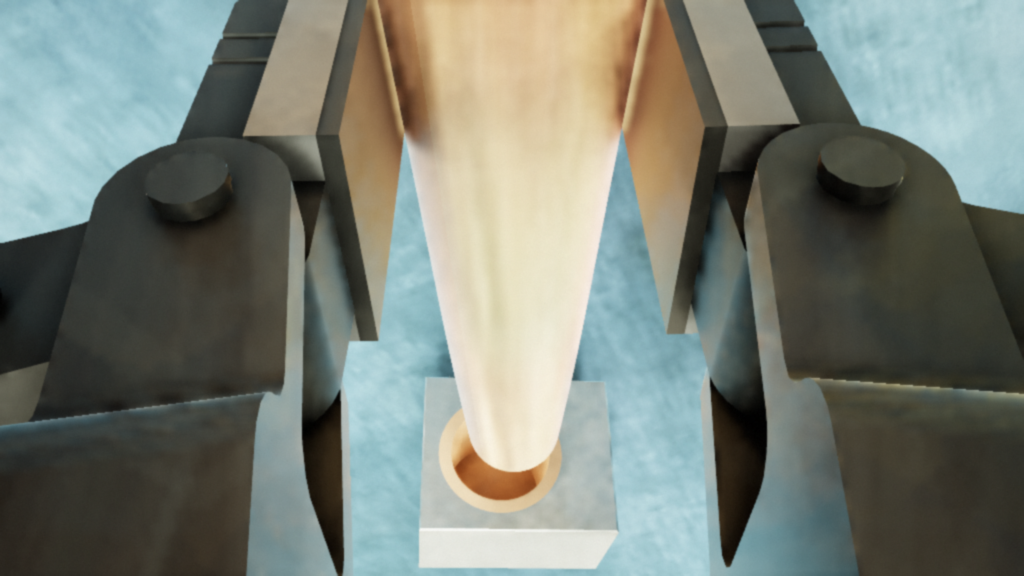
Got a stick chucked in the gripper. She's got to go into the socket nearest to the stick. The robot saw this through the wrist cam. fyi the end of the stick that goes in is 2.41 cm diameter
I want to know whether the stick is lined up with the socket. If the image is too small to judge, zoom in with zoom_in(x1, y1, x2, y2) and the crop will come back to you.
zoom_in(270, 60, 730, 520)
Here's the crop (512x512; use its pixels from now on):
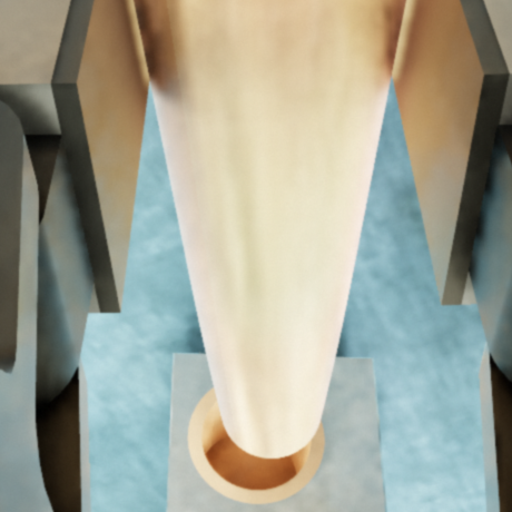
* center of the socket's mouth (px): (256, 436)
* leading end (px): (271, 409)
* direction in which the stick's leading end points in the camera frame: [0.00, 0.41, 0.91]
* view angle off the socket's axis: 23°
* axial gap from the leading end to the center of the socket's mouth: 1.5 cm
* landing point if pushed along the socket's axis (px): (265, 434)
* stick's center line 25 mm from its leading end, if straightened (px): (282, 360)
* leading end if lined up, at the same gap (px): (262, 411)
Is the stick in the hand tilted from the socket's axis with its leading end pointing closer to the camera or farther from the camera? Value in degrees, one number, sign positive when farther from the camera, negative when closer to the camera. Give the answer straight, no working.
9
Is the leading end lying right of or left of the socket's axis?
right
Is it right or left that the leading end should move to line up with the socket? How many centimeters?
0.2 cm left
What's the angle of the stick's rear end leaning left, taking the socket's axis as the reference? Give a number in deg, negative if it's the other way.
4
